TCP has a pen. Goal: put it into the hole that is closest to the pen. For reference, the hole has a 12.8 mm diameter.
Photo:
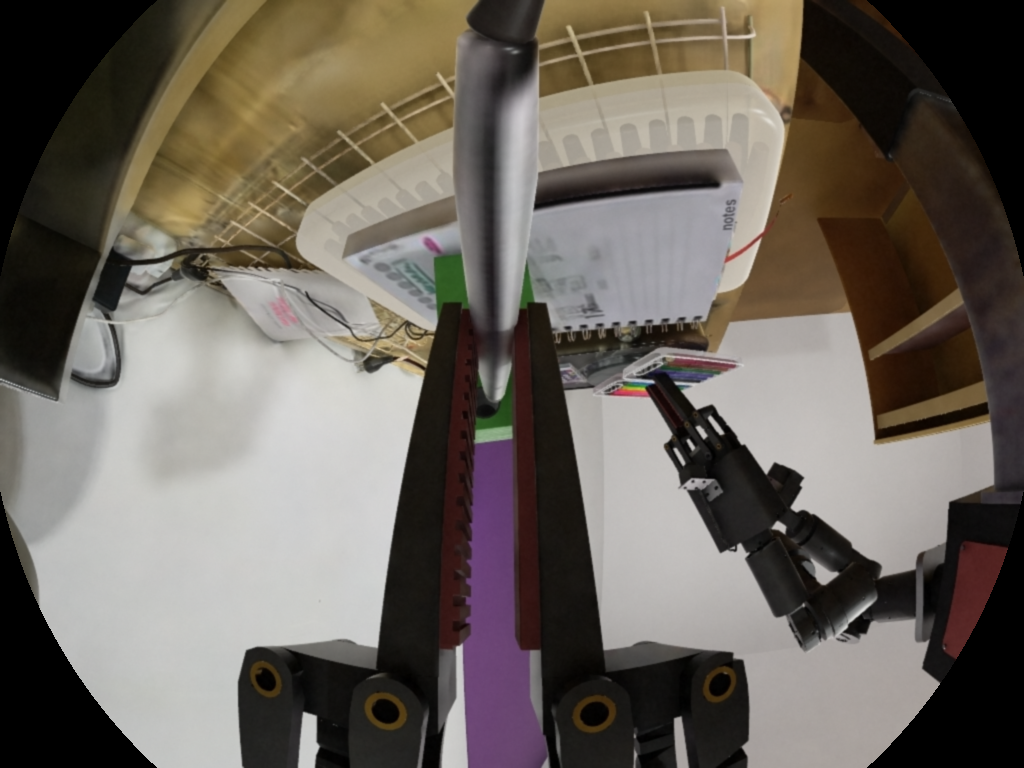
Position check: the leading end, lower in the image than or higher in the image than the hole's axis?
Higher
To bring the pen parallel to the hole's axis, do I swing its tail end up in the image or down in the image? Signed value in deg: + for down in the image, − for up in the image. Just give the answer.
1.0
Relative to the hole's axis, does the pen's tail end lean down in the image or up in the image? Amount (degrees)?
Up, 1.0 degrees
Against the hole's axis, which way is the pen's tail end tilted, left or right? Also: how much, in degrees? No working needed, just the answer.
Left, 0.7 degrees
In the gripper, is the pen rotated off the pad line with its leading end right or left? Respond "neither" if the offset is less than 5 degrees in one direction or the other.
neither
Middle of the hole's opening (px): [483, 402]
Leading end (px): [494, 394]
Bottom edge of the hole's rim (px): [483, 416]
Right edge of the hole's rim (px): [498, 402]
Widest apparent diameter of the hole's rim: 30 px
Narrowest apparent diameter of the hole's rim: 28 px
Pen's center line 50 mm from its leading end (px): [494, 353]
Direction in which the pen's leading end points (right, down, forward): [-0.04, 0.26, 0.96]
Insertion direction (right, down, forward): [-0.06, 0.25, 0.97]
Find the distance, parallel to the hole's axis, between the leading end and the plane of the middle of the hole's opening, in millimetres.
Hard to tell from nearly end-on: roughly 0 to 17 mm. A look from the side would settle it.
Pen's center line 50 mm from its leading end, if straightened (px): [496, 356]
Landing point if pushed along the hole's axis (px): [494, 398]
